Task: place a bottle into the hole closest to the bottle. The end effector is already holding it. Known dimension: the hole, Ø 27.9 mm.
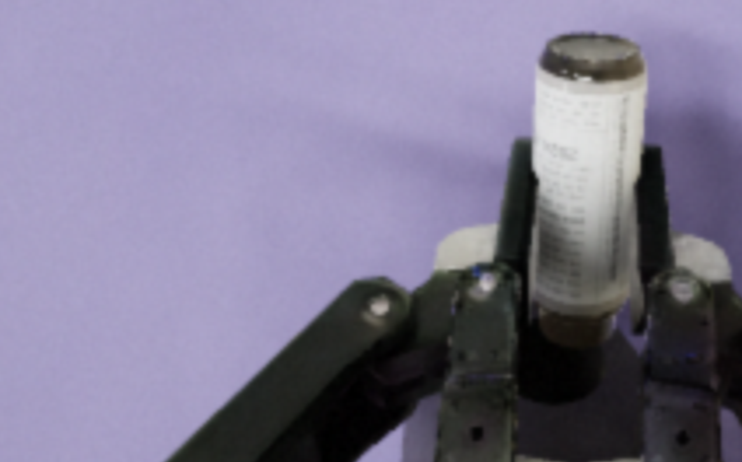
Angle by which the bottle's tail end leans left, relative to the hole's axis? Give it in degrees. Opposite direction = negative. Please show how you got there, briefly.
Leading end at [577, 322]
50 mm back along its center line: [588, 130]
If it were straight, that would be at [610, 139]
The difference has a component of 23.7 px left
At about 4.5 px/mm, that's 23.7 / 4.5 = 5.3 mm
Its tail end leans asin(5.3 / 50) = 6° that way, so its leading end points right
Answer: 6

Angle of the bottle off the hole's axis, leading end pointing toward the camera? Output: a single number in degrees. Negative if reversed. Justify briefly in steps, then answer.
If it were straight, the bottle would be seen about 49° from end-on
It's seen about 52° from end-on
Its tail end leans 52 - 49 = 3° away from the camera, so its leading end points toward the camera
Answer: 3
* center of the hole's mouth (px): [550, 357]
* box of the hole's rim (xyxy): [493, 317, 606, 404]
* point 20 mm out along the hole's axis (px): [561, 291]
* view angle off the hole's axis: 47 degrees
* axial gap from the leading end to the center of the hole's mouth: 11.7 mm
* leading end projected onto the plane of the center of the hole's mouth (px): [570, 360]
